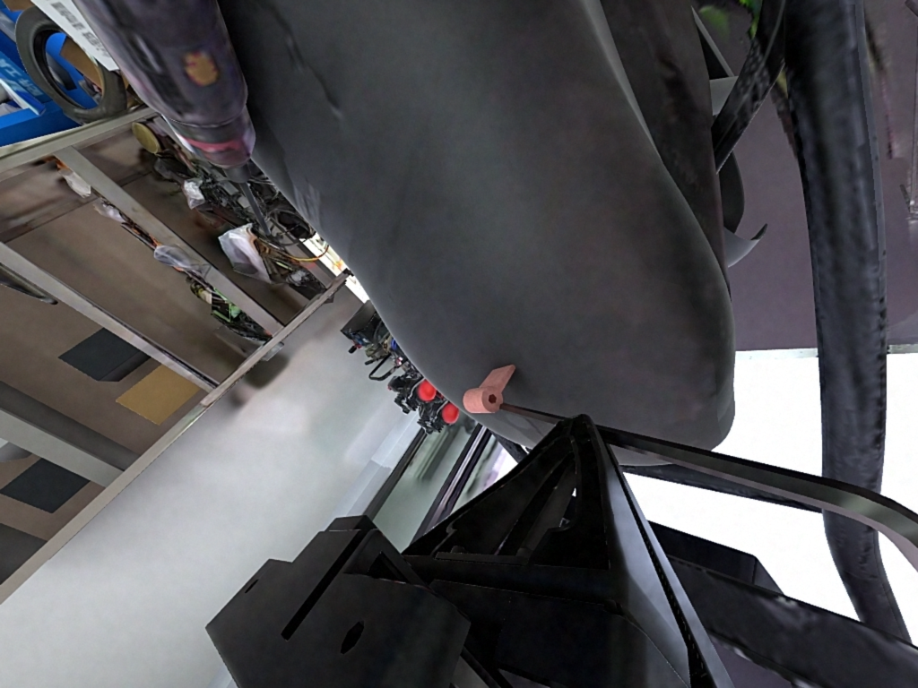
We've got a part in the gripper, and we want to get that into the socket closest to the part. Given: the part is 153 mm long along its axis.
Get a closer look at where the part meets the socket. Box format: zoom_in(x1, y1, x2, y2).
zoom_in(480, 350, 580, 450)
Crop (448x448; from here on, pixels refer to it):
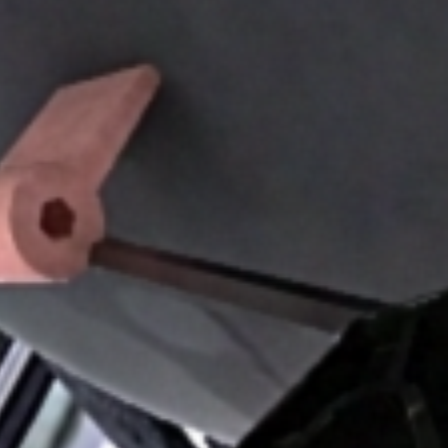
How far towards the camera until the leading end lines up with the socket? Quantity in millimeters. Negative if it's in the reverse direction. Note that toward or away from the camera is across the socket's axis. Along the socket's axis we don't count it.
6
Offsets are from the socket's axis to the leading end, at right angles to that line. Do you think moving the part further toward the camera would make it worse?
No
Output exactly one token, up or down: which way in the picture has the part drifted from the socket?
down
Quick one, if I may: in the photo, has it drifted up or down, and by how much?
Down, 6 mm
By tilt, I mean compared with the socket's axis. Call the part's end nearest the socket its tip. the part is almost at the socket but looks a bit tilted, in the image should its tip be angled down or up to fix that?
its tip should be angled down.
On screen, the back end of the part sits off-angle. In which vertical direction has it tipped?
Down
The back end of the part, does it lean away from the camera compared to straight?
No
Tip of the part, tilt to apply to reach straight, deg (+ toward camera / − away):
14°
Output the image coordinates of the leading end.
x=104, y=256
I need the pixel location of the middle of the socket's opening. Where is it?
x=57, y=220
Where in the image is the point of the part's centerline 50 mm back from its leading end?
x=295, y=309
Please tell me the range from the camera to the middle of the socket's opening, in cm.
19.5 cm
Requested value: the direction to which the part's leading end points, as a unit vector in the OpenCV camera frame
[-0.27, 0.09, 0.96]
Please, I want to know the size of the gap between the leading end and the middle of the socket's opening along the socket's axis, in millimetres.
2 mm
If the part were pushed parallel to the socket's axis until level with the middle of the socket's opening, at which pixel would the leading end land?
x=96, y=257
